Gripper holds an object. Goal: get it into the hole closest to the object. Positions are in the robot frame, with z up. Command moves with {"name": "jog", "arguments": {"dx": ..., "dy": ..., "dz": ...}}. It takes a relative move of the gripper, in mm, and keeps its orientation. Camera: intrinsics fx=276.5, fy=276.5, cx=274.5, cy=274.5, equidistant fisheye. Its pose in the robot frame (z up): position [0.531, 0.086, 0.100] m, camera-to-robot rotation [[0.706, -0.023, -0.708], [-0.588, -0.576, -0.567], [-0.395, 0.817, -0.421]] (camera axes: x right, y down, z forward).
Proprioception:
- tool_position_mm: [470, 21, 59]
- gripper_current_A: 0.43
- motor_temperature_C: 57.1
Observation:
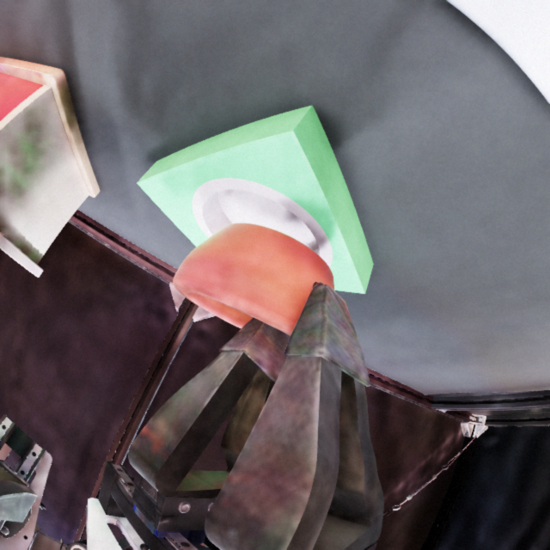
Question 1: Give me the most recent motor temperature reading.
57.1 C

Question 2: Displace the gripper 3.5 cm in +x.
{"name": "jog", "arguments": {"dx": 35, "dy": 0, "dz": 0}}

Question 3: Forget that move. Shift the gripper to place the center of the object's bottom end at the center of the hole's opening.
{"name": "jog", "arguments": {"dx": -29, "dy": -4, "dz": -20}}
